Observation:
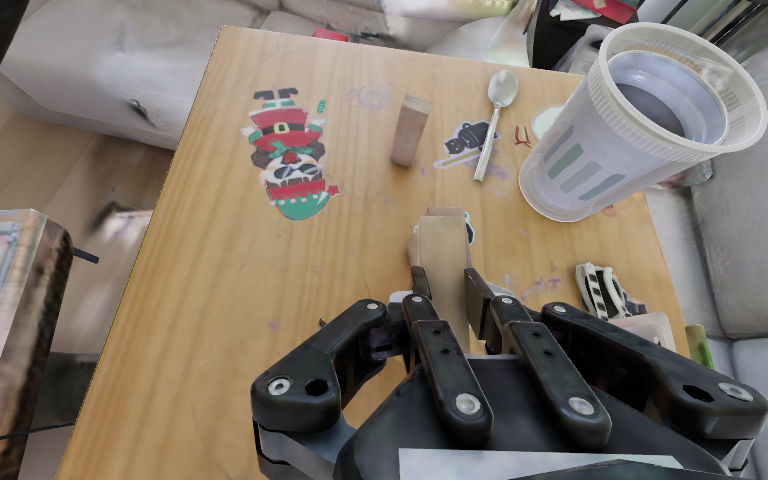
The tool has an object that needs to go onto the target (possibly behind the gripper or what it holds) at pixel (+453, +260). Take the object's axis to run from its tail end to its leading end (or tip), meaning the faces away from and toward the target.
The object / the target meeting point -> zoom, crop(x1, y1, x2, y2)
crop(280, 50, 630, 400)
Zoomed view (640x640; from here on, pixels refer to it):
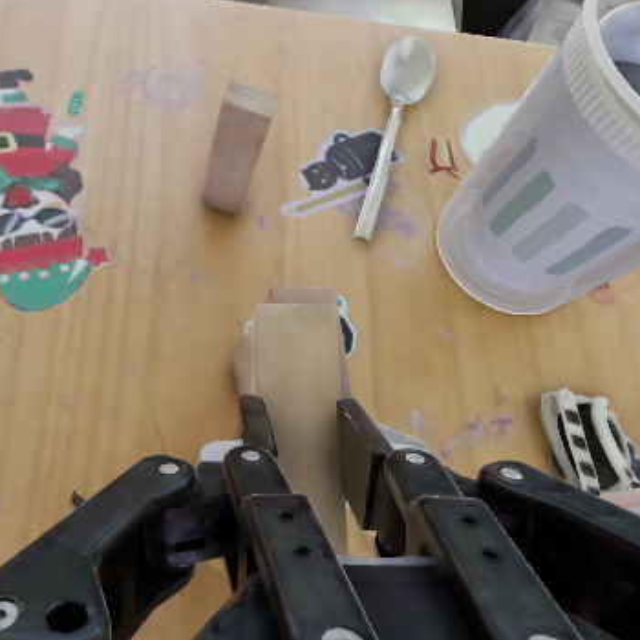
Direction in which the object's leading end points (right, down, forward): [0.01, 0.26, 0.96]
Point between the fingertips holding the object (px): (293, 426)
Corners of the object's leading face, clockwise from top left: (251, 317), (325, 319), (336, 561), (252, 559)
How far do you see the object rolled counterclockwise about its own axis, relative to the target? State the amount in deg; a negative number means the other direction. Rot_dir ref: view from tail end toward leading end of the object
-4
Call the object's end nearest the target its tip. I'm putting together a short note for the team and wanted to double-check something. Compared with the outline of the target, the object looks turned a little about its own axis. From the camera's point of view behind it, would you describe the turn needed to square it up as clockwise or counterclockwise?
Counterclockwise
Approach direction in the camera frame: [-0.11, 0.37, 0.92]
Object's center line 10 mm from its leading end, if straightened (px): (300, 425)
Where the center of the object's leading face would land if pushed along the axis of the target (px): (284, 438)
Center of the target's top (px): (316, 384)
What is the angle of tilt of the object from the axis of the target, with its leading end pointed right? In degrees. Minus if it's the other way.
7
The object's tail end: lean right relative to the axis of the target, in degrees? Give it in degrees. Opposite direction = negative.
-7
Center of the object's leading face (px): (291, 432)
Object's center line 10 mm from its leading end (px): (296, 428)
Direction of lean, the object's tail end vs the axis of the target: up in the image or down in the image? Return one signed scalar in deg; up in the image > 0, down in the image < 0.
-7
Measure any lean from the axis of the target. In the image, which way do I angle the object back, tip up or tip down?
Tip down
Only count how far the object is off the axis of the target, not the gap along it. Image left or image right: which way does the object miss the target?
Image left
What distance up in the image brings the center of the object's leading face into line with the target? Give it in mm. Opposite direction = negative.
19
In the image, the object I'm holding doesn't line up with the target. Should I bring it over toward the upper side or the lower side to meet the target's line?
upper
